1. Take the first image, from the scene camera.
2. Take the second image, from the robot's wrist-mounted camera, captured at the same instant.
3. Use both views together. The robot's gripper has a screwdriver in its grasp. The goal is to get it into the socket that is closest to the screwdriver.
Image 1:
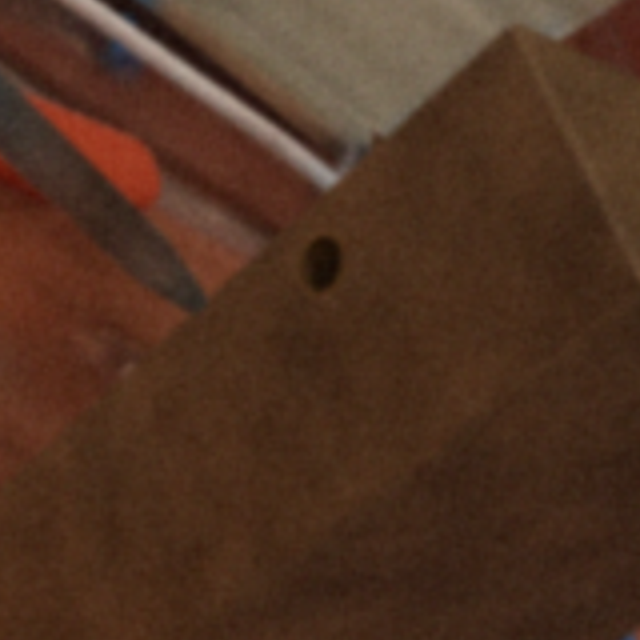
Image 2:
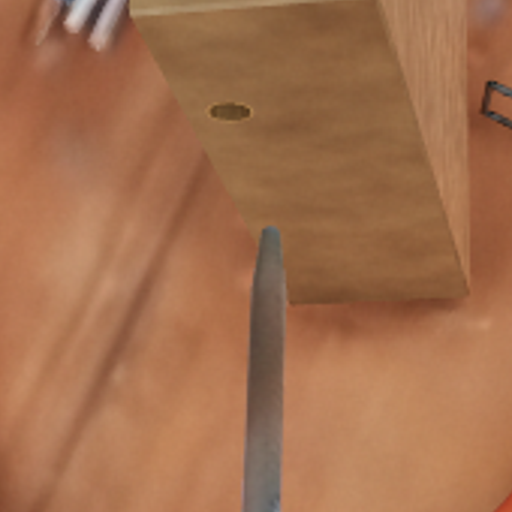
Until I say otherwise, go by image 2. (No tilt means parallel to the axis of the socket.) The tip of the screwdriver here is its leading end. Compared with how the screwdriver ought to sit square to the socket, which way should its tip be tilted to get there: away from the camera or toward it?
Toward it

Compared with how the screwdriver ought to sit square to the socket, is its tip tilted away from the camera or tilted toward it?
Away from the camera

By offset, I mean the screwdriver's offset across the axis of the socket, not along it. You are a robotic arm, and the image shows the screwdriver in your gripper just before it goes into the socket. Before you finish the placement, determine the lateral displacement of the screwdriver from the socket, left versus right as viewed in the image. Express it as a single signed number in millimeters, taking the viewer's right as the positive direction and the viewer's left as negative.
+5.4 mm

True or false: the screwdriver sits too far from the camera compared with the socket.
True

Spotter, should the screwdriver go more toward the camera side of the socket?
Yes
